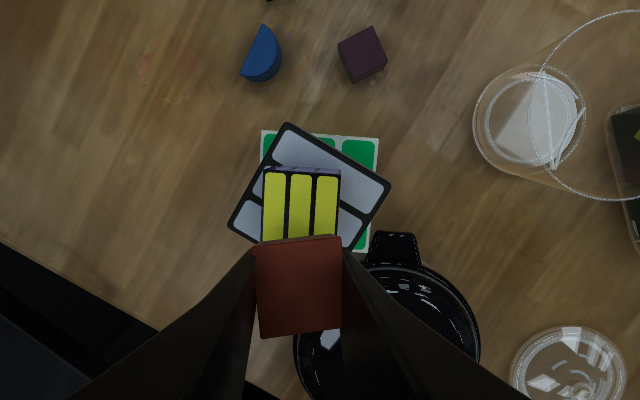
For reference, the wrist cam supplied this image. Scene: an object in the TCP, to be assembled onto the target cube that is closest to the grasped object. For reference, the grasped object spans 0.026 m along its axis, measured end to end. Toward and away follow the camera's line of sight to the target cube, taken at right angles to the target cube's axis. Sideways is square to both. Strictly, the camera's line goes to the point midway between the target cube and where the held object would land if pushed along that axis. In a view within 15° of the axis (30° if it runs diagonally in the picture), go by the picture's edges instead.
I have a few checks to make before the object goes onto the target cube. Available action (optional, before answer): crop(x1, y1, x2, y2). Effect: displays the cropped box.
crop(160, 120, 440, 400)
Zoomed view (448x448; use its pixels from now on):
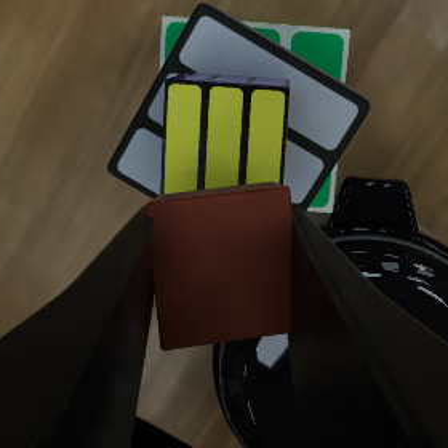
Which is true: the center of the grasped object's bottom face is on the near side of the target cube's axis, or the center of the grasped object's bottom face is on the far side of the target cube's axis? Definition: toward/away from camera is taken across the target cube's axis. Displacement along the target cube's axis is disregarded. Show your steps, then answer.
Leading end at x=222, y=246, target cube at x=223, y=145
Gap along the axis ≈ 10.2 mm
Pushed straight on, it lands at x=227, y=231
Its miss has a component of 77.7 px to the far side
Scale that way ≈ 4.18 px/mm
Offset = 77.7 / 4.18 = 18.6 mm
=> far side
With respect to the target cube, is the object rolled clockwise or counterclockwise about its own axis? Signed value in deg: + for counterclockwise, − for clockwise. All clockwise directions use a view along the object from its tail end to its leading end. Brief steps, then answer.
Across its leading end, its midline runs from x=163, y=253 to x=281, y=239
Matched to the target cube, that would run from x=163, y=243 to x=281, y=249
So it's rolled about 10° counterclockwise
=> 10
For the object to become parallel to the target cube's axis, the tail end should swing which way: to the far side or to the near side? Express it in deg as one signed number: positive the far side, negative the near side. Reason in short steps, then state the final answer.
If it were straight, the object would be seen about 21° from end-on
It's seen about 8° from end-on
Its tail end leans 21 - 8 = 13° to the near side, so its leading end points to the far side
=> 13
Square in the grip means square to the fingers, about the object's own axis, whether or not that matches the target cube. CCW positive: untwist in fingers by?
-8°
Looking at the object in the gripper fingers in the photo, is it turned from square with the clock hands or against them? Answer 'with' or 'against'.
against
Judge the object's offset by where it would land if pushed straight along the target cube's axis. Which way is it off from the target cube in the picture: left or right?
Right
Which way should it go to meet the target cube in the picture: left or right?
Left
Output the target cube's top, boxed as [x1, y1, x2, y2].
[159, 78, 290, 210]
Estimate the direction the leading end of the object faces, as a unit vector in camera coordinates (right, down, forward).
[-0.08, 0.06, 1.00]
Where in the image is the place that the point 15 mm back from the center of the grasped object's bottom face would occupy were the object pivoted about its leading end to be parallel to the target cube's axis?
x=214, y=273
